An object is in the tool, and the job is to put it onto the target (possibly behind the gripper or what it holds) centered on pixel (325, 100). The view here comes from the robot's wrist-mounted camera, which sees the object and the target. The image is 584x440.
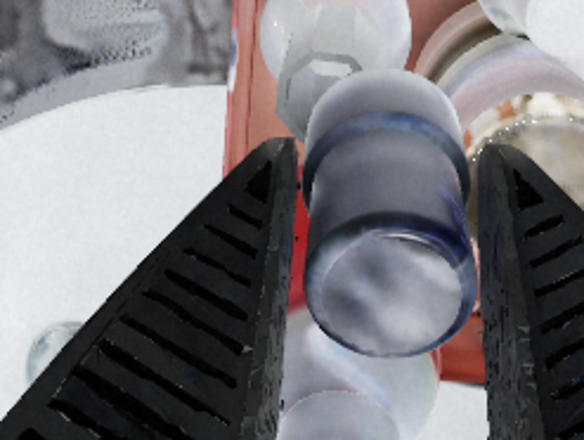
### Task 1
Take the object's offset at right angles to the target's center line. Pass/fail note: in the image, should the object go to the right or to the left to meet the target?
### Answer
To the left
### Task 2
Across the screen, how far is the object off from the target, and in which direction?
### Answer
8.7 mm to the right
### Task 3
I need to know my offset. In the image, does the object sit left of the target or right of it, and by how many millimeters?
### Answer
Right of it, 8.7 mm
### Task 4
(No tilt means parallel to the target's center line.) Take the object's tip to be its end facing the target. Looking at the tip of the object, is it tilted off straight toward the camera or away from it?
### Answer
Toward
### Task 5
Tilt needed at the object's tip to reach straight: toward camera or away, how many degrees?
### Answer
Away, 5°
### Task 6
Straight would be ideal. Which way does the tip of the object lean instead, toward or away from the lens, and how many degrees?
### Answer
Toward the lens, 5°
